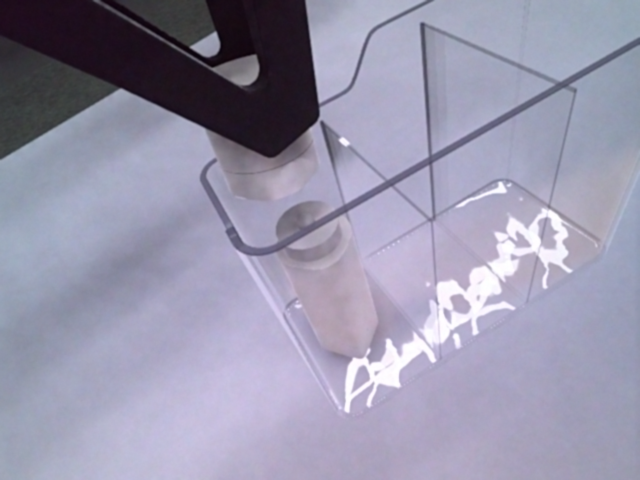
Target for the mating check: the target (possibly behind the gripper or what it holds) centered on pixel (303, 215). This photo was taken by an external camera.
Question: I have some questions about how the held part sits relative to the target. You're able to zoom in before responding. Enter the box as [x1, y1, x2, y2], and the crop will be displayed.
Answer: [170, 0, 420, 250]
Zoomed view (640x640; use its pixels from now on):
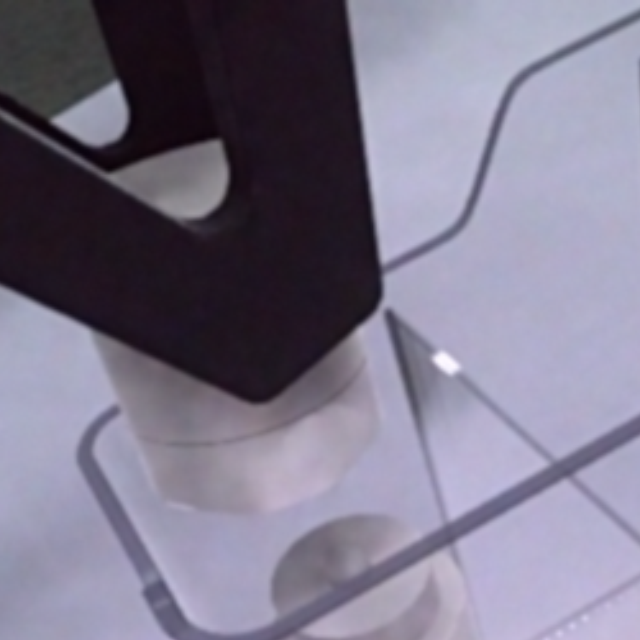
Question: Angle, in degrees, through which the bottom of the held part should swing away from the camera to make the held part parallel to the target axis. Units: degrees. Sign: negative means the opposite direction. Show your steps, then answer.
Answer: If it were straight, the held part would be seen about 52° from end-on
It's seen about 62° from end-on
Its top leans 62 - 52 = 10° farther from the camera, so its bottom points closer to the camera
=> 10
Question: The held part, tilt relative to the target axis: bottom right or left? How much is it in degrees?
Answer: 4 degrees left
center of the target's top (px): [340, 550]
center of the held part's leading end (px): [267, 447]
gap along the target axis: 17.6 mm
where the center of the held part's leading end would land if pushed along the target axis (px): [316, 563]
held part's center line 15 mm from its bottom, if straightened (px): [216, 324]
